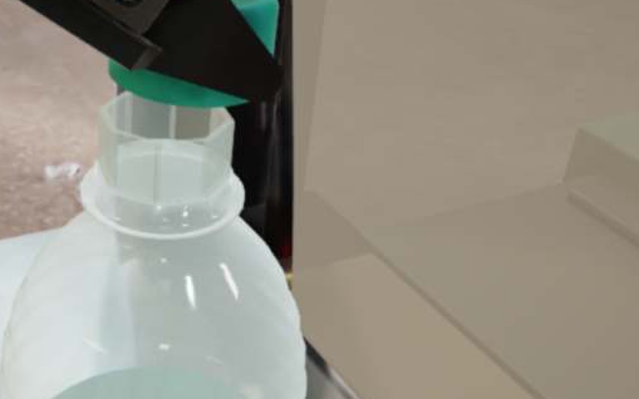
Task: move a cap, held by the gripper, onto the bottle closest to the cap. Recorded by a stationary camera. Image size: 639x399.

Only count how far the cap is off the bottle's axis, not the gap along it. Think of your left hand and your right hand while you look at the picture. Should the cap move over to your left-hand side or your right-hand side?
It should move over to the left-hand side.

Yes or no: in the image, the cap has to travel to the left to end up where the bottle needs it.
Yes

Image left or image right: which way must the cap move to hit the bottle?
Image left

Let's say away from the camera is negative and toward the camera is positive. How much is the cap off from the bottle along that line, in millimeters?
-6.3 mm

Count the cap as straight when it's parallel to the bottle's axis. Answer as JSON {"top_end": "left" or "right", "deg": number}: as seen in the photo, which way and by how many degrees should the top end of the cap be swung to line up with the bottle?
{"top_end": "left", "deg": 2}

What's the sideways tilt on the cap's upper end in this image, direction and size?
Right, 2°

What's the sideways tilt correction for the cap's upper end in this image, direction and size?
Left, 2°
